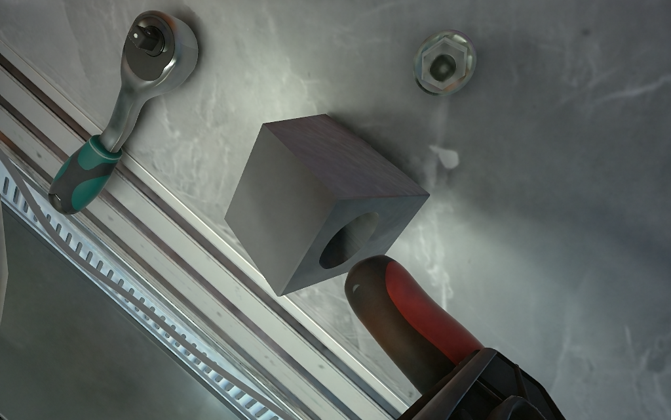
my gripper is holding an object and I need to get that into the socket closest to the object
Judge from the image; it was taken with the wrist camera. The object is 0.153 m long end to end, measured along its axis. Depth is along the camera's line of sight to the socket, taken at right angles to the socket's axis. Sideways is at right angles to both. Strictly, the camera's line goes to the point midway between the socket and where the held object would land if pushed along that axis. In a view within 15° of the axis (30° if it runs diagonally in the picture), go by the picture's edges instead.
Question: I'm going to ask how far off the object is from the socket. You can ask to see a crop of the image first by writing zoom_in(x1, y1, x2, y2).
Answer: zoom_in(240, 160, 490, 410)
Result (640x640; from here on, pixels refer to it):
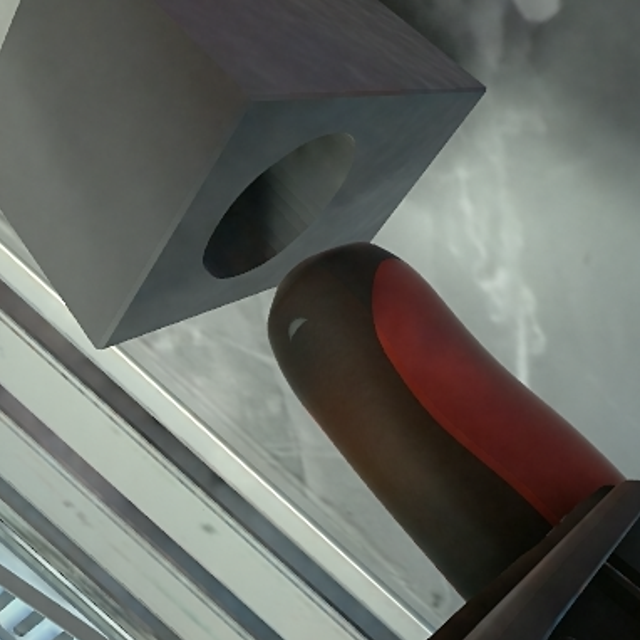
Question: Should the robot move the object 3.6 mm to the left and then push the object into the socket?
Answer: Not yet. That move goes the wrong way. Move the object 3.6 mm to the right. Then slide it straight in.
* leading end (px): (301, 272)
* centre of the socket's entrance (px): (282, 208)
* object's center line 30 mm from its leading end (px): (491, 483)
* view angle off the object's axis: 75°
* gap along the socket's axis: 7.6 mm
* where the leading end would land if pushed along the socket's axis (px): (261, 228)
